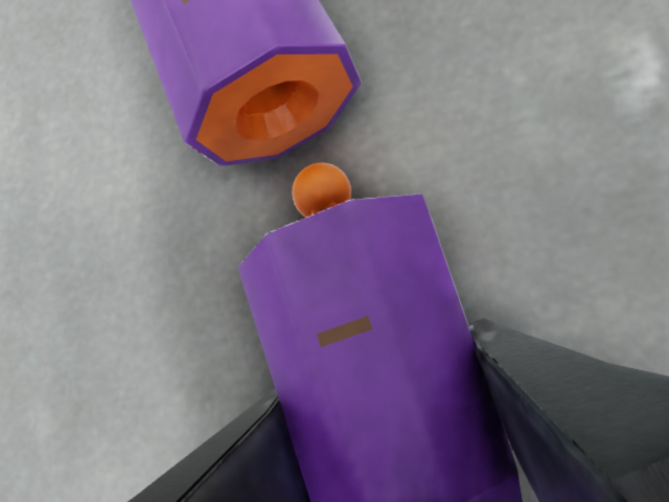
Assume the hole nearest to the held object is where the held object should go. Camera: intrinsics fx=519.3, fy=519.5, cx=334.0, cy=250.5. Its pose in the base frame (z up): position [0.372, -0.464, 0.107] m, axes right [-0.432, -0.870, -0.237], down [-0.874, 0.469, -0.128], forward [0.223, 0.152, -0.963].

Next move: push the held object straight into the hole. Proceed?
Not yet. Tilt the held object's rear end 8° right, pivoting on its leading end. Move the held object 1.5 mm left and 1.7 mm toward the camera. Then slide it straight in.
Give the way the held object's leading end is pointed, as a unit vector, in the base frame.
[0.99, -0.13, -0.06]
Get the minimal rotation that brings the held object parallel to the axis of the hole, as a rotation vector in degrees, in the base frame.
[0, -2, 7]
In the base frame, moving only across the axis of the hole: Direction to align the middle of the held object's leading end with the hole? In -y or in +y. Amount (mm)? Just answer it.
1.2 mm +y
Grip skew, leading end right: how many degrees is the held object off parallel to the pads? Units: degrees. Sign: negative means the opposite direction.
-1
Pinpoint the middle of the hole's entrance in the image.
(277, 111)
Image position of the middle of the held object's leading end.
(313, 166)
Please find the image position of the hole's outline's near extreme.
(265, 89)
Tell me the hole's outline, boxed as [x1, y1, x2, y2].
[236, 81, 316, 138]
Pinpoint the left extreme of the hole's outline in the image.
(238, 131)
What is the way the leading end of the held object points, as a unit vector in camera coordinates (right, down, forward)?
[-0.30, -0.92, 0.26]
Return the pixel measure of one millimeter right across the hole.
5.2
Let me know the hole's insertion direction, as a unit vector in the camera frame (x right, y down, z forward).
[-0.43, -0.87, 0.24]
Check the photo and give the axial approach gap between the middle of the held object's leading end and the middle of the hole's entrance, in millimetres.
12.8
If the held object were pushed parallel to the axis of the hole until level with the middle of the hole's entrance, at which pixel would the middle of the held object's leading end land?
(285, 112)
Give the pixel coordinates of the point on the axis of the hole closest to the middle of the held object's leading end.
(304, 167)
